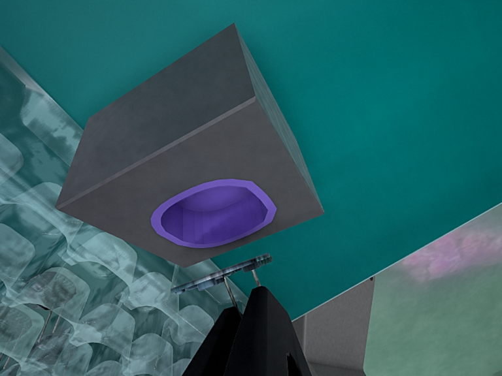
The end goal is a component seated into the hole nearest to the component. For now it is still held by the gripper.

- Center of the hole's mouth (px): (215, 218)
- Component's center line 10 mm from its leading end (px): (234, 312)
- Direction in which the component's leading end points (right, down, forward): [-0.34, -0.91, 0.25]
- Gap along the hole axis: 15.3 mm
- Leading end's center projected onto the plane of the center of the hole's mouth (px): (217, 217)
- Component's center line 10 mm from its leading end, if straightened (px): (225, 313)

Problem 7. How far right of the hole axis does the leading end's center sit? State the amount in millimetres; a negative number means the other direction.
+0.5

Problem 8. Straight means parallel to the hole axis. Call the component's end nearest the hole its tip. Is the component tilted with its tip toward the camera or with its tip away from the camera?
It's tilted 23° with its tip toward the camera.

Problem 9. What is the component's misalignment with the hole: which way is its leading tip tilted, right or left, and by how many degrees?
Left, 13 degrees

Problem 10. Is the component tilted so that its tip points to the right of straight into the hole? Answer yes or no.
no
